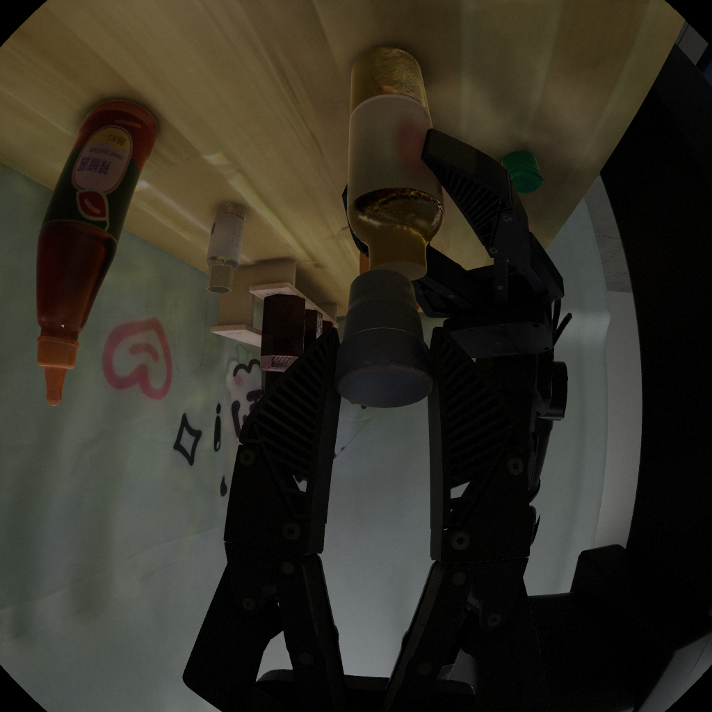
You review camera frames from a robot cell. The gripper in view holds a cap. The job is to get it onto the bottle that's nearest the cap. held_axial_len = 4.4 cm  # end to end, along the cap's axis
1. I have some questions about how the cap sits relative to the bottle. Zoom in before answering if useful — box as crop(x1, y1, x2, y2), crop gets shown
crop(260, 180, 480, 400)
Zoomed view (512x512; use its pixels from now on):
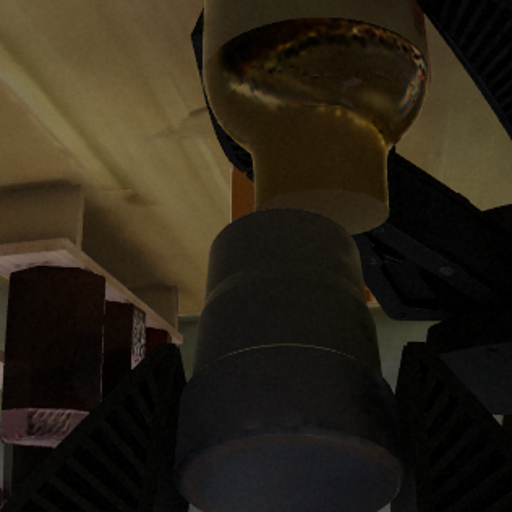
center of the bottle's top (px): (321, 215)
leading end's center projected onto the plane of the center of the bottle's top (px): (283, 207)
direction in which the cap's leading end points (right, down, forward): [0.04, -0.85, 0.53]
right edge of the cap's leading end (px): (360, 259)
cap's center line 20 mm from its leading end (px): (285, 352)
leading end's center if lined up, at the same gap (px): (323, 268)
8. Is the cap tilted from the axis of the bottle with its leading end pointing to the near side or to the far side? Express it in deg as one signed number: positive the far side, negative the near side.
25.3
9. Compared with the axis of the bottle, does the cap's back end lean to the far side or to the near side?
near side
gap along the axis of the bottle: 0.0103 m
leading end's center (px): (284, 261)
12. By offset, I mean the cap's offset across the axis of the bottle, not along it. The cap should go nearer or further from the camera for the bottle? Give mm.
Further, 4.3 mm.
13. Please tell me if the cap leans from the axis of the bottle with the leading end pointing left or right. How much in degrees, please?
0.8° left
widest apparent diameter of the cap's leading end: 151 px
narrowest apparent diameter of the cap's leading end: 103 px
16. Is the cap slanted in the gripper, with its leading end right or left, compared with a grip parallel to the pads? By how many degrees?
1.7° left
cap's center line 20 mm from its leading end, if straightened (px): (285, 373)
